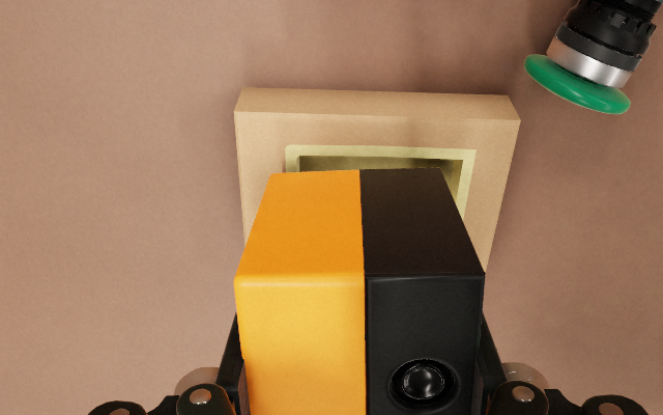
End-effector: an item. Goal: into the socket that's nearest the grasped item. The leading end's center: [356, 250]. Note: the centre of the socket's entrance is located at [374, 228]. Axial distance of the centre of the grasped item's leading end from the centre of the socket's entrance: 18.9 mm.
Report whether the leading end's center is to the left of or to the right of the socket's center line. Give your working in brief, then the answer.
Leading end at [356, 250], socket at [374, 228]
Gap along the axis ≈ 18.9 mm
Pushed straight in, it lands at [356, 221]
Its miss has a component of 17.7 px to the left
Scale that way ≈ 2.36 px/mm
Offset = 17.7 / 2.36 = 7.5 mm
Final answer: left
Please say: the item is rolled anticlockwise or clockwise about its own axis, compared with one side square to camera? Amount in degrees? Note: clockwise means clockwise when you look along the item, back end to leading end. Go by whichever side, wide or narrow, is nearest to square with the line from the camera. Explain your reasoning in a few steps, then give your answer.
Across its leading end, its midline runs from [277, 251] to [436, 249]
Square to the camera, that would run from [277, 252] to [436, 248]
So it's rolled about 0°
Final answer: 0 degrees
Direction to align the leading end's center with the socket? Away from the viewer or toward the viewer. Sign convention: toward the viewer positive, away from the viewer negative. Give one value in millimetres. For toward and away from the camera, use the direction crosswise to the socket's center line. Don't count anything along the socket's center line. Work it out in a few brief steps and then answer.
Leading end at [356, 250], socket at [374, 228]
Gap along the axis ≈ 18.9 mm
Pushed straight in, it lands at [356, 221]
Its miss has a component of 7.8 px toward the viewer
Scale that way ≈ 1.88 px/mm
Offset = 7.8 / 1.88 = 4.1 mm
Final answer: -4.1
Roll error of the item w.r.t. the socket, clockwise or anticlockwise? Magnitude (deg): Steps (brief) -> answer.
Across its leading end, its midline runs from [277, 251] to [436, 249]
Matched to the socket, that would run from [276, 247] to [436, 253]
So it's rolled about 3° anticlockwise
Final answer: anticlockwise, 3 degrees
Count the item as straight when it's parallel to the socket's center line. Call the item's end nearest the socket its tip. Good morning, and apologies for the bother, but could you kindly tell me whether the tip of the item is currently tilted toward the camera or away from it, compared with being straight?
Away
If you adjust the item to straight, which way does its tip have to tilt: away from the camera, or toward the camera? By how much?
Toward the camera, 11 degrees
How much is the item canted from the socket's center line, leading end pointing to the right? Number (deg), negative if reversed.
-1
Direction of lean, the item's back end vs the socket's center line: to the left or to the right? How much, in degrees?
right, 1 degree
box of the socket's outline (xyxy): [296, 153, 463, 292]
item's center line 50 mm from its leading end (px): [358, 324]
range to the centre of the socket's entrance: 24.9 cm
